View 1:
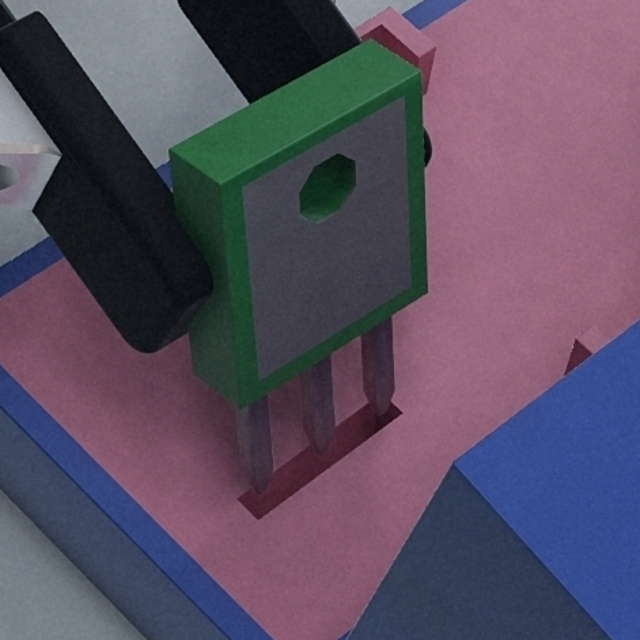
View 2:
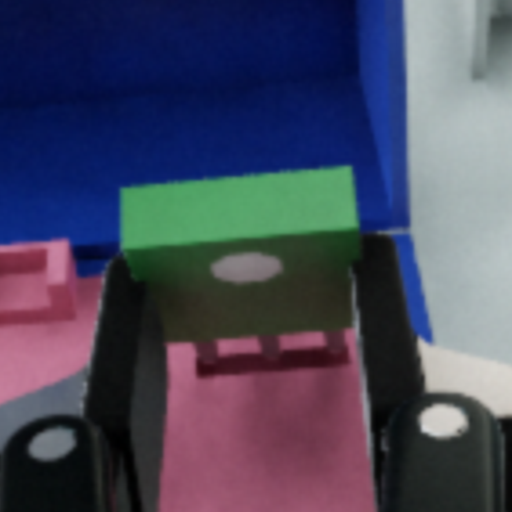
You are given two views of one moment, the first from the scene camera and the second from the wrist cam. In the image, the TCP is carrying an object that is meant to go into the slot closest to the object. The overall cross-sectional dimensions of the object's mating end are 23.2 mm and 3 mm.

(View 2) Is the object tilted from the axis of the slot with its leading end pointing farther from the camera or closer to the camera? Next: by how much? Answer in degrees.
15 degrees farther
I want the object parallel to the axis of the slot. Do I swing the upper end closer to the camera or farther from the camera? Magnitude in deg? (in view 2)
15 degrees farther
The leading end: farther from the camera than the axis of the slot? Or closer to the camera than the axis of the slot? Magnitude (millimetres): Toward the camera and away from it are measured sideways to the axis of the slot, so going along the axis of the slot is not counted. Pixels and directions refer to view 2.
0 mm
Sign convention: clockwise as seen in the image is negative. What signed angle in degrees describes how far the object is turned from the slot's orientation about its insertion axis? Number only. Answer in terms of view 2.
-2
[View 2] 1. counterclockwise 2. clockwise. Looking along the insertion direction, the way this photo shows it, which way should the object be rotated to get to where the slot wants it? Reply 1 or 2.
1
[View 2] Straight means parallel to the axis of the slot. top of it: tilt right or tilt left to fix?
right
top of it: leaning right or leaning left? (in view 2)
left
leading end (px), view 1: (321, 451)
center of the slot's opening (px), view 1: (321, 455)
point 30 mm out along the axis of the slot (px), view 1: (345, 320)
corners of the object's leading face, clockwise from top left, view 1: (249, 490), (380, 405), (390, 413), (259, 498)
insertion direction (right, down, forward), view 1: [-0.19, 0.57, 0.80]
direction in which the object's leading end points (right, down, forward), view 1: [-0.03, 0.74, 0.67]
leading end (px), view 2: (273, 355)
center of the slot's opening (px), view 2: (272, 361)
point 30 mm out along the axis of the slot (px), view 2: (261, 239)
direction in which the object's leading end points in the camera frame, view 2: [0.15, 0.56, 0.82]
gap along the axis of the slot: 1 mm
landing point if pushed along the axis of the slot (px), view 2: (274, 360)
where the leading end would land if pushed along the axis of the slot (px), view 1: (320, 457)
